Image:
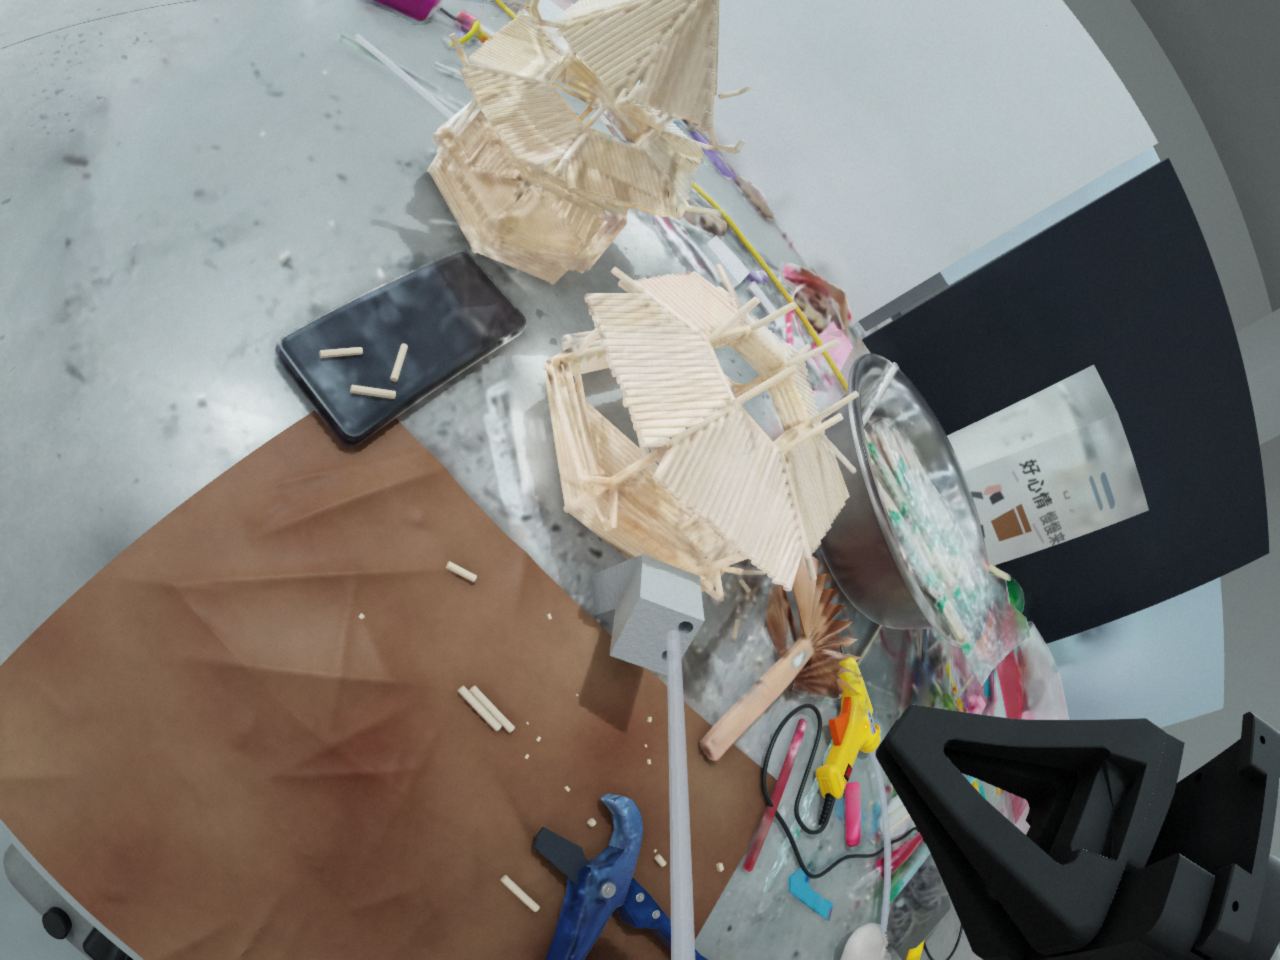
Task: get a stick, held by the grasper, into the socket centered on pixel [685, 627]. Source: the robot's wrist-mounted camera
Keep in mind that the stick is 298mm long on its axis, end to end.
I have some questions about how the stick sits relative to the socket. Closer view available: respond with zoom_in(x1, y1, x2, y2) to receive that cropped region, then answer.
zoom_in(630, 600, 730, 700)
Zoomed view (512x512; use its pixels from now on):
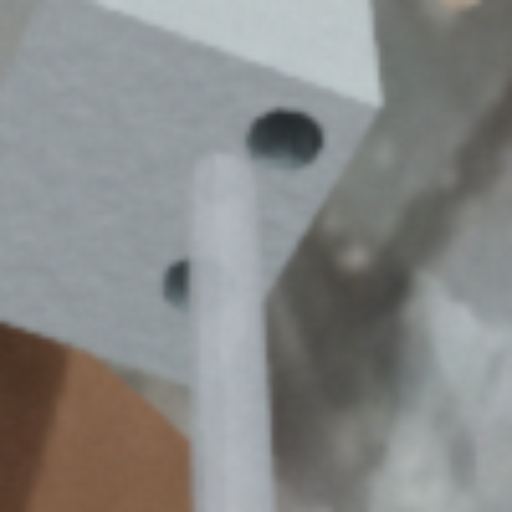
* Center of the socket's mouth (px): [284, 140]
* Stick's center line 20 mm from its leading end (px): [226, 303]
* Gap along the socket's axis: 1.7 mm
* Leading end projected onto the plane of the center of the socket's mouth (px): [220, 170]
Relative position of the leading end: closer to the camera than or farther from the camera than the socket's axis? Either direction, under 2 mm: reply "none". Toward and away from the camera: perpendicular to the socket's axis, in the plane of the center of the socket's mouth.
Farther
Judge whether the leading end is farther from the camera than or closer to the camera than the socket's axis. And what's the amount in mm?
3.3 mm farther
